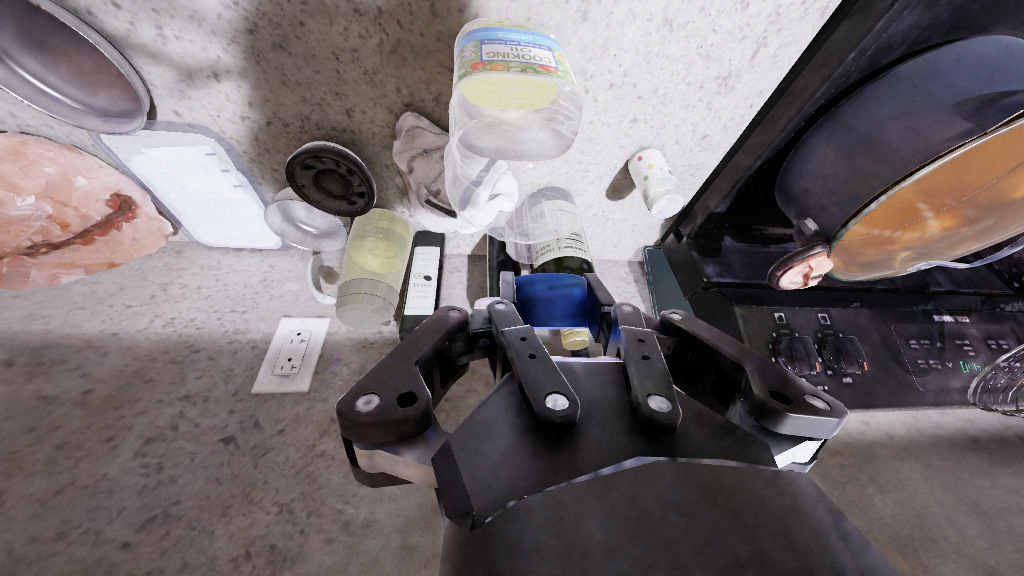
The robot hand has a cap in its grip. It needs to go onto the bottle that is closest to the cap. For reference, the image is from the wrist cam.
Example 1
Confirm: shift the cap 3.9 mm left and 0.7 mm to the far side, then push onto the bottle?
Not yet. Swing the cap's back end 7.5° right and 24.0° to the near side, pivoting on its leading end. Then make that move, and push it straight on.
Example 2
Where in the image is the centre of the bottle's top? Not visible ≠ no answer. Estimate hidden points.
[535, 245]
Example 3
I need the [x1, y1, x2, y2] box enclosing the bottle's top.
[506, 223, 564, 264]
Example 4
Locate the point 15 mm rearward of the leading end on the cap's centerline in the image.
[547, 307]
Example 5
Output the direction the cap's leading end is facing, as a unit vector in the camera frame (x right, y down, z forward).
[0.01, -0.99, 0.16]
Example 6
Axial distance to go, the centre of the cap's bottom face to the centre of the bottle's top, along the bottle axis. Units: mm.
27.3 mm
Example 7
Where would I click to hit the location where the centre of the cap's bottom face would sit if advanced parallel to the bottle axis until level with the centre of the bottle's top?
[541, 243]
